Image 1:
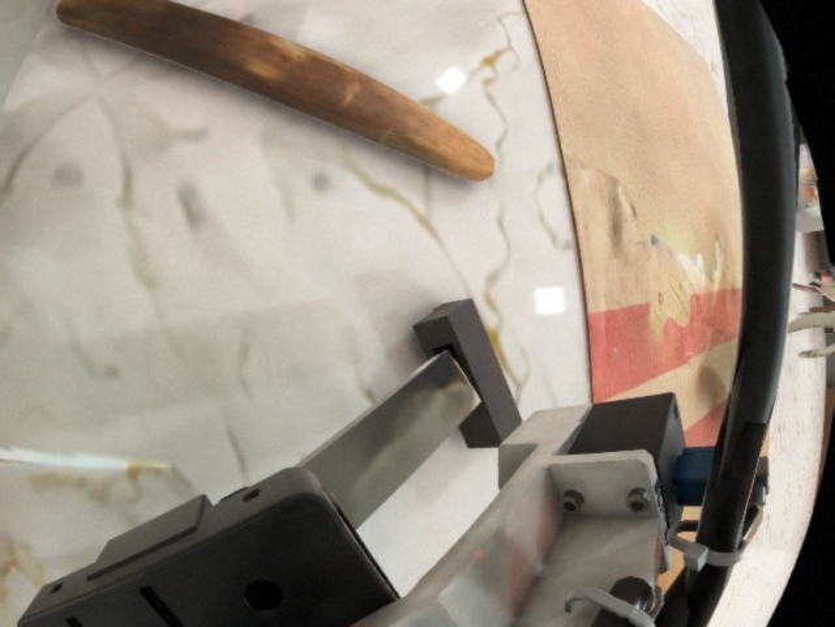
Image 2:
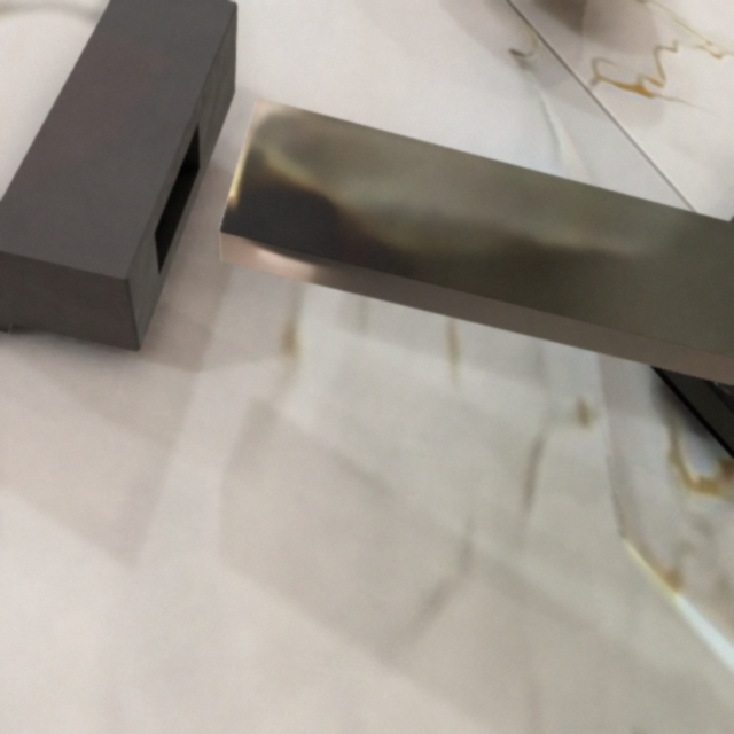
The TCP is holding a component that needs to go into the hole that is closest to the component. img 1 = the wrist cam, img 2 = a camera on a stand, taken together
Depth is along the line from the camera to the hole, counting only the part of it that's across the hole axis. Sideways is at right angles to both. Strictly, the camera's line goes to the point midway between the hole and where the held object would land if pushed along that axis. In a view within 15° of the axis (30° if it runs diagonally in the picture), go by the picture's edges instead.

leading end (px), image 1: [456, 379]
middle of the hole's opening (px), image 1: [453, 372]
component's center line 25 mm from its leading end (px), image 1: [431, 402]
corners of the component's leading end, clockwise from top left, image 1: [431, 357], [448, 349], [481, 400], [463, 407]
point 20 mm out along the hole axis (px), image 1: [435, 388]
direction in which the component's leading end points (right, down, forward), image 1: [0.58, -0.37, 0.72]
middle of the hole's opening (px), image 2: [179, 197]
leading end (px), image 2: [238, 179]
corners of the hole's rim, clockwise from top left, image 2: [198, 120], [199, 167], [159, 276], [154, 233]
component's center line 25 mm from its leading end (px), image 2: [348, 207]
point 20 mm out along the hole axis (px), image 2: [263, 217]
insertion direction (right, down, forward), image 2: [-0.97, -0.22, -0.07]
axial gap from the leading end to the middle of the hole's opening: 14 mm
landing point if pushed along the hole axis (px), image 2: [175, 164]
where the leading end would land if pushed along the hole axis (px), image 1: [468, 367]
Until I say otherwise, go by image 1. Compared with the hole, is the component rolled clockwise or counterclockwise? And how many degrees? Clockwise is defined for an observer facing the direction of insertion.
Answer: counterclockwise, 11 degrees
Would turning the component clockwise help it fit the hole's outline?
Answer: Yes.
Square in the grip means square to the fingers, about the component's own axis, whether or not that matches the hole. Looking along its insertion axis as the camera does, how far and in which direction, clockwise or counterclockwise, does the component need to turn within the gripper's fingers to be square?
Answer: It needs to turn 10° clockwise in the fingers.
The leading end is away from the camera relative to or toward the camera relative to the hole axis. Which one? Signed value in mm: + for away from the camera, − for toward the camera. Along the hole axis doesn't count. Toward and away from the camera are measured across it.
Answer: -11
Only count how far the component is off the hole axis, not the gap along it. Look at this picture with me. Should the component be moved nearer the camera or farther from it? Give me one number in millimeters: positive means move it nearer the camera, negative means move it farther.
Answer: -11 mm
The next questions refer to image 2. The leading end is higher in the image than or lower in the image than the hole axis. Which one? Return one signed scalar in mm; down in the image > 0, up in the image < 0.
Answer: -7
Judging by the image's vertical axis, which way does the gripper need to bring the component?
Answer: Down
